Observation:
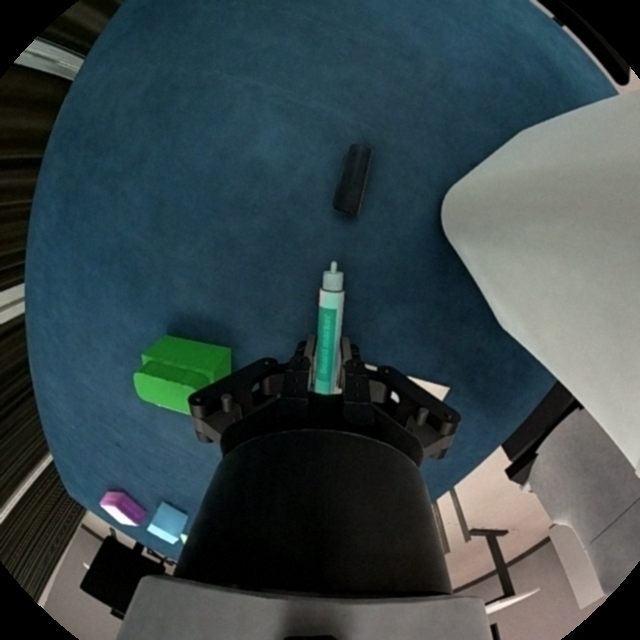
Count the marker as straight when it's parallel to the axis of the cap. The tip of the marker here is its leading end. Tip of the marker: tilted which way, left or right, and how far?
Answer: 10° to the left
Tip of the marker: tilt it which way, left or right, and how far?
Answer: 10° to the right
